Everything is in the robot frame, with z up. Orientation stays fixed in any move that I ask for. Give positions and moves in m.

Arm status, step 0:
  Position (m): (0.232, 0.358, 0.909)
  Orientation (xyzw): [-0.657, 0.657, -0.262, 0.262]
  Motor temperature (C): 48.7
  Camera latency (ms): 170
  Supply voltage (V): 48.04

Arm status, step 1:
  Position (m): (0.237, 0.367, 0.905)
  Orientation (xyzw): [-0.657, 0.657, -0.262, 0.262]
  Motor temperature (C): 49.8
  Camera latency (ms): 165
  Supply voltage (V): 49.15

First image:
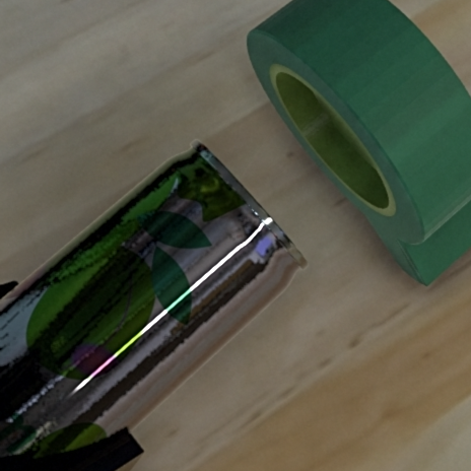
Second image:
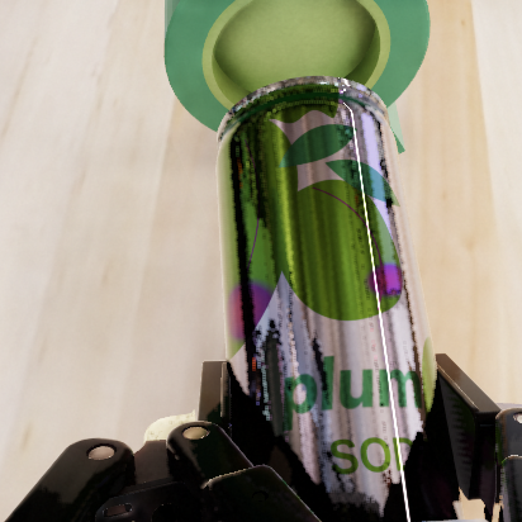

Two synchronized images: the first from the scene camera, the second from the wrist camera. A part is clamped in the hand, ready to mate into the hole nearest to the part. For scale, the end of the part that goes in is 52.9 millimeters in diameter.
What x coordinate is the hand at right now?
0.237 m

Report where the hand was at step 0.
(0.232, 0.358, 0.909)

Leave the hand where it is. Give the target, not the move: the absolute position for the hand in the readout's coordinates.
(0.237, 0.367, 0.905)
